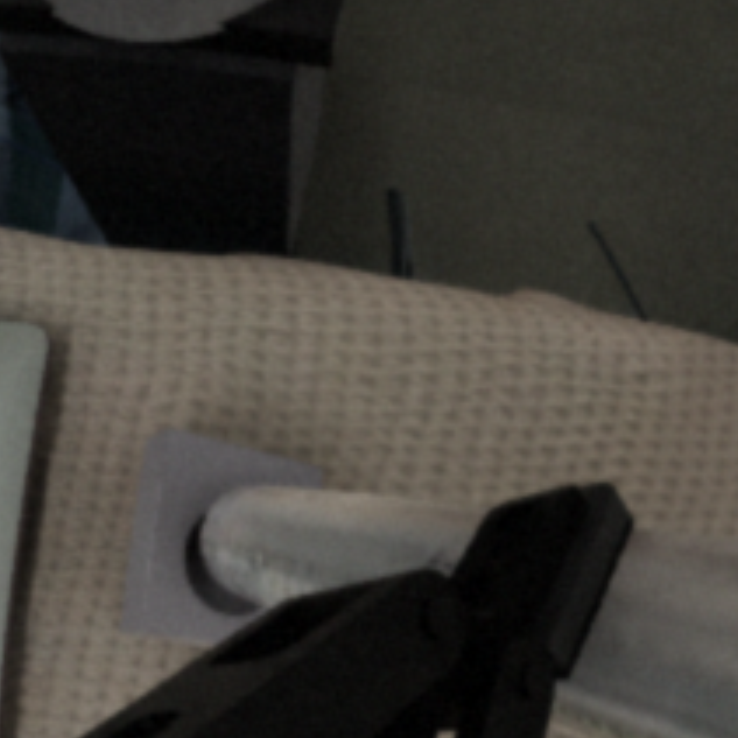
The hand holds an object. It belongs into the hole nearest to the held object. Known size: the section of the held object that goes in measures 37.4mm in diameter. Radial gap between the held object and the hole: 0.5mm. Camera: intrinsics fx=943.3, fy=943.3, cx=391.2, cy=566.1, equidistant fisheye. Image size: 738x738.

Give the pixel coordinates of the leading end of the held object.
(250, 539)
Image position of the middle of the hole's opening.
(235, 560)
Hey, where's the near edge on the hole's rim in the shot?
(186, 574)
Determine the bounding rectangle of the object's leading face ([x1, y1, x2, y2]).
[199, 485, 300, 593]
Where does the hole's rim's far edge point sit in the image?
(281, 547)
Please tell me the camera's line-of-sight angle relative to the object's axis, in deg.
21°
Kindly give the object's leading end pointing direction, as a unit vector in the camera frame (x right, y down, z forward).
[-0.49, -0.12, 0.87]
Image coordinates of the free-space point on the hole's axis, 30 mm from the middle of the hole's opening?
(276, 549)
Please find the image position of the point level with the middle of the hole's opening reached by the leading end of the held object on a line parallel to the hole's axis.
(239, 542)
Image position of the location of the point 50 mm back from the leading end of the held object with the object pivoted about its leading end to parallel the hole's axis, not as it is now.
(328, 516)
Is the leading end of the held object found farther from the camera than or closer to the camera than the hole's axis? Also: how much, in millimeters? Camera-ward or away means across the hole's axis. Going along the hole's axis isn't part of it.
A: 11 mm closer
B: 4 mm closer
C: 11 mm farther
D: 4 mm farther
D
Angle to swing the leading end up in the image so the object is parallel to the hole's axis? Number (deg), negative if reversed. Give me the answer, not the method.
-11
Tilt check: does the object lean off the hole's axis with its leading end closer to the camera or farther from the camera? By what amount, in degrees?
farther, 10°
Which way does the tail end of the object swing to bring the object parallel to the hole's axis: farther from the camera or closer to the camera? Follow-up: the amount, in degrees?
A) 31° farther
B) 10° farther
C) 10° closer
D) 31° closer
B
